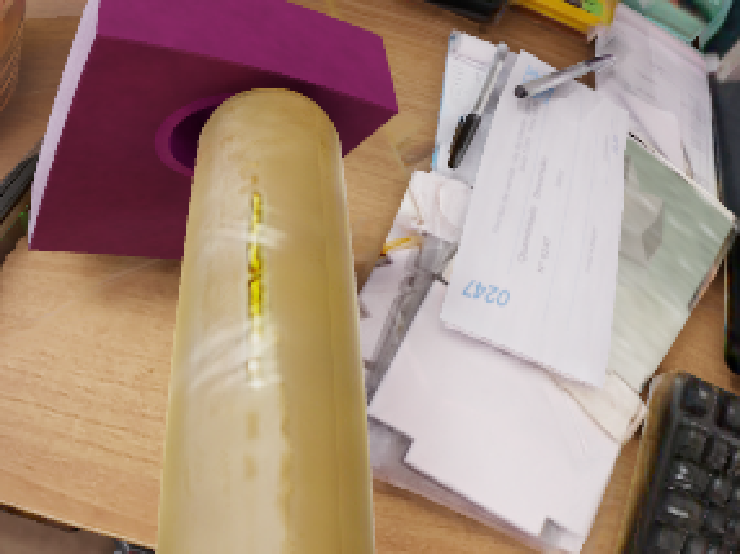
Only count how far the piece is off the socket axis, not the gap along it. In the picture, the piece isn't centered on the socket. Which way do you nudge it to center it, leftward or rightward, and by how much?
Leftward, 11 mm
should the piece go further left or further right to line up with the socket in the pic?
further left
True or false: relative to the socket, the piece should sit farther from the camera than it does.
True
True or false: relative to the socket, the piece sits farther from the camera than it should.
False
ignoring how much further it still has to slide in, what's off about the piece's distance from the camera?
it's too close
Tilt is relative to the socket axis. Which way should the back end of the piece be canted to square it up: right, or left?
It should be canted right.
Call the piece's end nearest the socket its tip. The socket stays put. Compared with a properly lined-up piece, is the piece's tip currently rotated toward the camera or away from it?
The tip is rotated 19° away from the camera.
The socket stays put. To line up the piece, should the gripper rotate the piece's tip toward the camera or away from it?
Rotate the tip 19° toward the camera.
